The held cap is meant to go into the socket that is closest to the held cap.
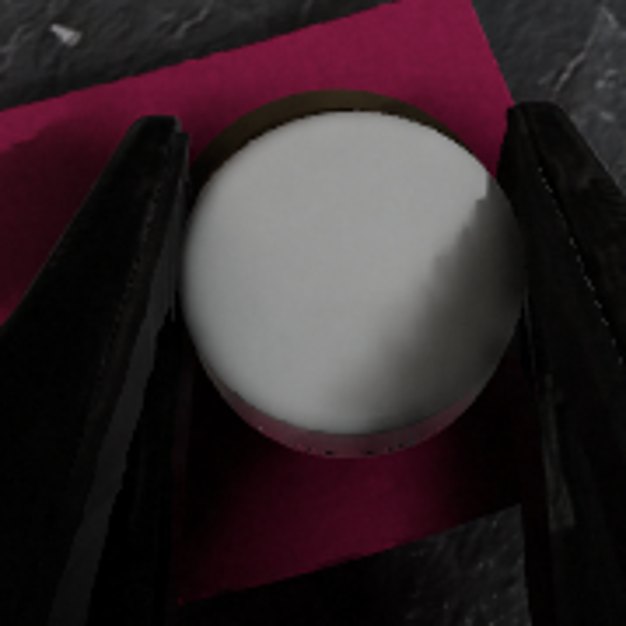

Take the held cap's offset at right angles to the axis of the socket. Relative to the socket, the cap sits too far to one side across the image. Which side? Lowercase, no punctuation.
right

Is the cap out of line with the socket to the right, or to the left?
right

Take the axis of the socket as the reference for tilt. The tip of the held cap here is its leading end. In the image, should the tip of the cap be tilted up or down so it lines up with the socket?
up

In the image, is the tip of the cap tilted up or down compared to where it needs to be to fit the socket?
down

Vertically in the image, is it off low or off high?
Low

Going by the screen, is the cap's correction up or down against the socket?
The correction is up on the screen.

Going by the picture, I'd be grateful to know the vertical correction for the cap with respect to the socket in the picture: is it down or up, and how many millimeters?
Up, 8 mm
